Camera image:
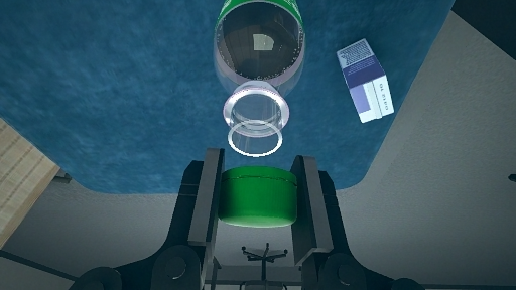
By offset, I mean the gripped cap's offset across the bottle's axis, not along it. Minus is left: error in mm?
2.1 mm
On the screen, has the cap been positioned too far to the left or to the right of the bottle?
It has been positioned too far to the right.
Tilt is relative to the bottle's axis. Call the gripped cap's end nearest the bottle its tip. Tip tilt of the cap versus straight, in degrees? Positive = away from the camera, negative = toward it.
-15°
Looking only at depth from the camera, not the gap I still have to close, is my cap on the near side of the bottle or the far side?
It's on the far side.
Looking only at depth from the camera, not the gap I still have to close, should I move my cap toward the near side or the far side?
Toward the near side.
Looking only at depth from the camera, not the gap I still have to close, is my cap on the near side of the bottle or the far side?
It's on the far side.
